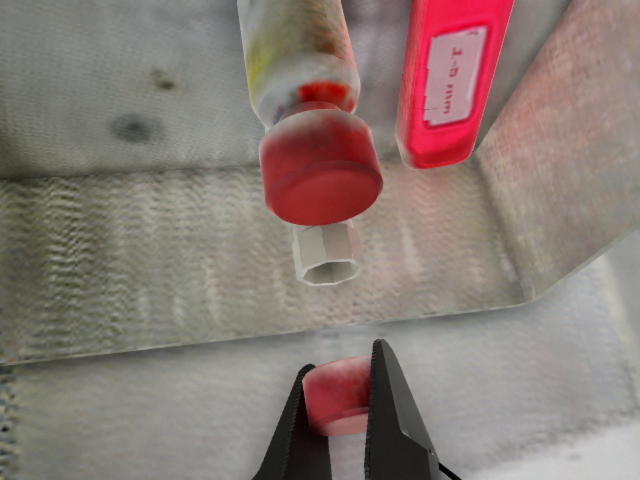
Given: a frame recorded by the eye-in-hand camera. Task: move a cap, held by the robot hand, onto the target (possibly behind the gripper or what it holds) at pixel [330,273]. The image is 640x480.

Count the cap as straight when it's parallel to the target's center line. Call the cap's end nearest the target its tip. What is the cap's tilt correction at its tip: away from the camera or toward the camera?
The tip needs 5° toward the camera.
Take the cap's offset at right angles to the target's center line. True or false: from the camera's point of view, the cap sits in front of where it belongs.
False
